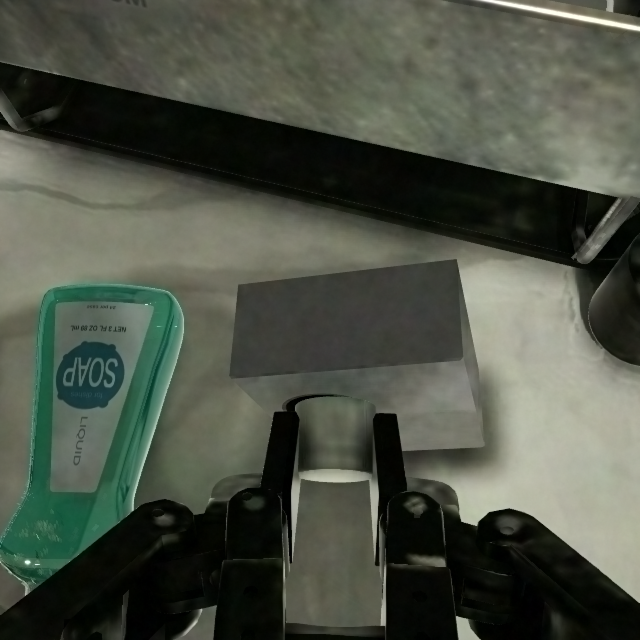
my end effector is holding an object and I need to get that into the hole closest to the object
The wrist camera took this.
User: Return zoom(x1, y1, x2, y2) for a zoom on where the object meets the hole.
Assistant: zoom(250, 290, 480, 520)
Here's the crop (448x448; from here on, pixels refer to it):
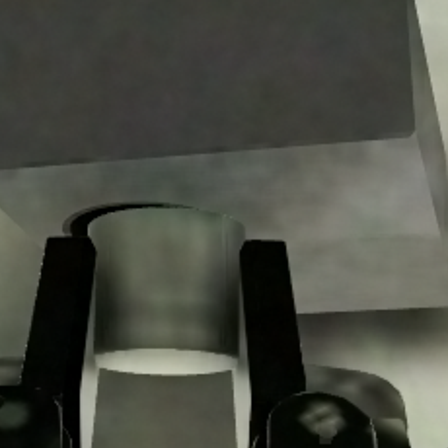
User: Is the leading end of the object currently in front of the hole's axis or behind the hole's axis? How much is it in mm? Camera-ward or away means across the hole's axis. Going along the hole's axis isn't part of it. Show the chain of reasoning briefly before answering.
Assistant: Leading end at (166, 228), hole at (146, 231)
Gap along the axis ≈ 5.2 mm
Pushed straight in, it lands at (167, 194)
Its miss has a component of 37.6 px toward the viewer
Scale that way ≈ 2.3 px/mm
Offset = 37.6 / 2.3 = 16.3 mm
Final answer: in front, 16.3 mm
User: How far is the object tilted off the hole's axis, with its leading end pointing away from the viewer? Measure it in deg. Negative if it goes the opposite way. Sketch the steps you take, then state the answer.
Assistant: Leading end at (166, 228)
10 mm back along its center line: (165, 297)
If it were straight, that would be at (165, 296)
The difference has a component of 1.6 px away from the viewer
At about 2.07 px/mm, that's 1.6 / 2.07 = 0.8 mm
Its back end leans asin(0.8 / 10) = 5° that way, so its leading end points toward the viewer
Final answer: -5
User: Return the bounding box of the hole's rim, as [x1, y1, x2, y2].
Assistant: [69, 204, 223, 256]
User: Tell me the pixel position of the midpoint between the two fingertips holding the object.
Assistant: (164, 306)
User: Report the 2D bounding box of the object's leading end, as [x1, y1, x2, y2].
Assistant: [87, 206, 245, 248]
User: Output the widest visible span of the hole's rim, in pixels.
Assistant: 155 px
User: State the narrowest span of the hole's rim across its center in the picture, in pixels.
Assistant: 52 px
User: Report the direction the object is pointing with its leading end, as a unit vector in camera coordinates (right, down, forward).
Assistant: [0.02, -0.92, 0.38]
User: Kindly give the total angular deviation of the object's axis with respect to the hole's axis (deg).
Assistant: 4°
